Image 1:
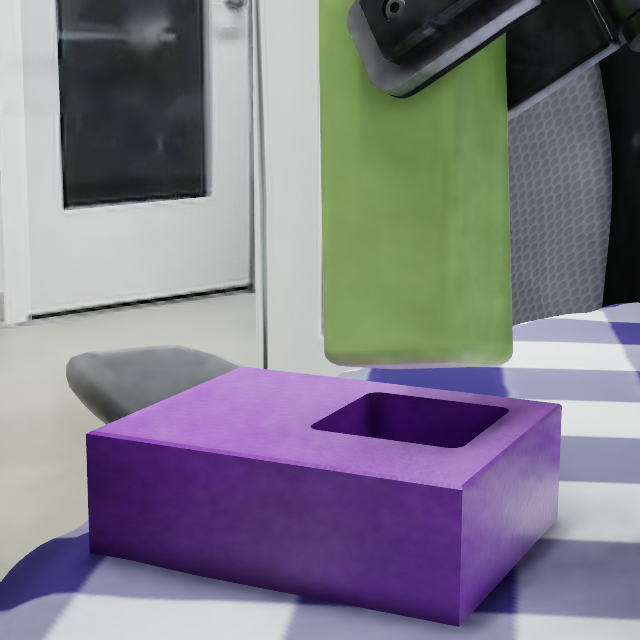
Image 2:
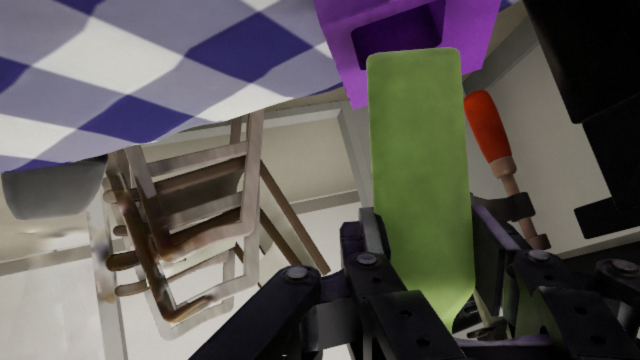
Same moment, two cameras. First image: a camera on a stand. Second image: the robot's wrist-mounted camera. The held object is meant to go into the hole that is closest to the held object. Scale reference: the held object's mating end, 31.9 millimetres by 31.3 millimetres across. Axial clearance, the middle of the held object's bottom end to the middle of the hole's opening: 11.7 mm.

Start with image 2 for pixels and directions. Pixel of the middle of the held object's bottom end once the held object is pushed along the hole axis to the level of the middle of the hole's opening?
(400, 35)
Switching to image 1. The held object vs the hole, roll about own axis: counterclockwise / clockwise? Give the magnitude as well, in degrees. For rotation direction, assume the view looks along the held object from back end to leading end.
4 deg clockwise
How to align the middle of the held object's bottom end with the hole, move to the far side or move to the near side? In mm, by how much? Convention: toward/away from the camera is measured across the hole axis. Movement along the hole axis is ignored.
1.1 mm to the far side
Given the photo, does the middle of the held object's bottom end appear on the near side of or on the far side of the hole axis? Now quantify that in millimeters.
1.1 mm to the near side
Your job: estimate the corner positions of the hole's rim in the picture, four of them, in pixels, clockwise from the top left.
(305, 428), (371, 391), (513, 408), (459, 449)
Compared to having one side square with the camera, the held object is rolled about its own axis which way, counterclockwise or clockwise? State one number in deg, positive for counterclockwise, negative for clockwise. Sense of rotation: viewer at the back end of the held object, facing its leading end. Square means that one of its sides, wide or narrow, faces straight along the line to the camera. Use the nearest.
-25
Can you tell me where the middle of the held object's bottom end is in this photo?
(420, 366)
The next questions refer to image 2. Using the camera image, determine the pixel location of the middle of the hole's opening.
(399, 38)
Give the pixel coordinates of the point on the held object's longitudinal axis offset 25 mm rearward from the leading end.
(413, 128)
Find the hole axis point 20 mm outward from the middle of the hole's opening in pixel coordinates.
(414, 84)
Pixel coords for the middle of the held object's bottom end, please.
(409, 62)
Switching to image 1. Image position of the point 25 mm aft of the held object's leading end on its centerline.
(418, 248)
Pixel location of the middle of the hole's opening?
(412, 418)
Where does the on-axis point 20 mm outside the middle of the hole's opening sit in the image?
(413, 326)
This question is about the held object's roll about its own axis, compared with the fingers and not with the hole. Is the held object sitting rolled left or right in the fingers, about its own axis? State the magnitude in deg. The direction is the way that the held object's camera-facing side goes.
6 deg right
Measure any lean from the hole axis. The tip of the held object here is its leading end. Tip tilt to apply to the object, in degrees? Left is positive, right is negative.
+2°
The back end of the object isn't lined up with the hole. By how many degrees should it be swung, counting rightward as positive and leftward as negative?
+2°
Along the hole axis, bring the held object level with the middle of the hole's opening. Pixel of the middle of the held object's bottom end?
(419, 419)
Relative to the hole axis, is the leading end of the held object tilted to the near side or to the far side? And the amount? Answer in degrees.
15 deg to the near side
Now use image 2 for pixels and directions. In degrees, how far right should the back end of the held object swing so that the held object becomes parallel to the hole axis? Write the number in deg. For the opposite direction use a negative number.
14
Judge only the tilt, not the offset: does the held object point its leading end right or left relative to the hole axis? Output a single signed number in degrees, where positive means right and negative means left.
14
